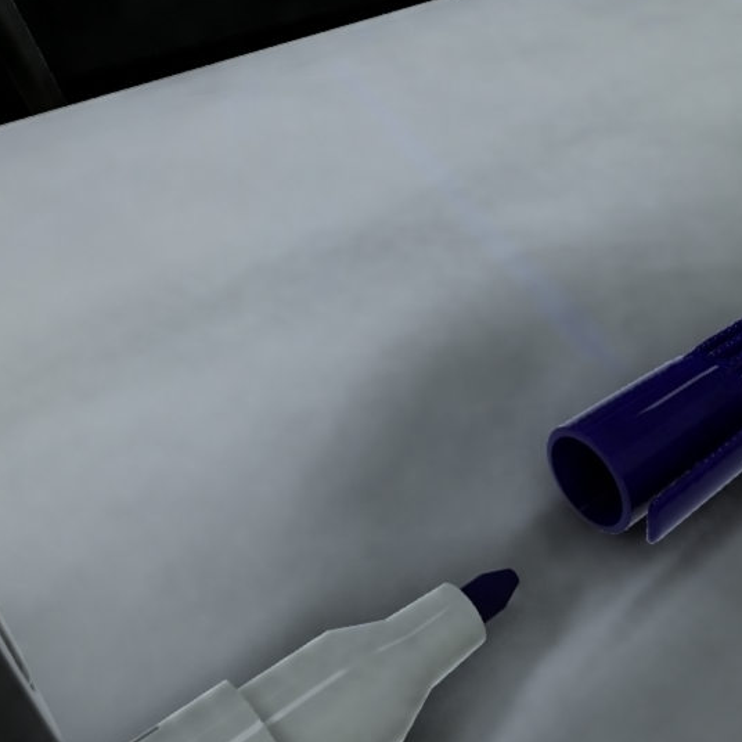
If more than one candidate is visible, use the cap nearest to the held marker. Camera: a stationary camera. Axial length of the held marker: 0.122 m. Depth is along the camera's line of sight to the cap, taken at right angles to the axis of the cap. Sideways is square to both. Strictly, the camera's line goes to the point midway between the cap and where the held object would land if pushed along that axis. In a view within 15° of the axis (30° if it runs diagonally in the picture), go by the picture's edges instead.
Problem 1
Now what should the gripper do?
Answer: Tilt the held marker's tail end 6° further from the camera, pivoting on its leading end. Shift the held marker 4.2 mm toward the top of the picture and 5.8 mm further from the camera. Then slide it straight in.
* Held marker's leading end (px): (516, 573)
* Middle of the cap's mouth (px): (585, 482)
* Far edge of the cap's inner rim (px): (566, 496)
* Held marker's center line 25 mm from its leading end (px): (308, 727)
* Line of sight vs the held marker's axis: 64°
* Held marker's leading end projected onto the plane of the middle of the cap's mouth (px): (623, 496)
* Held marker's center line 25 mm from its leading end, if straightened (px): (304, 725)
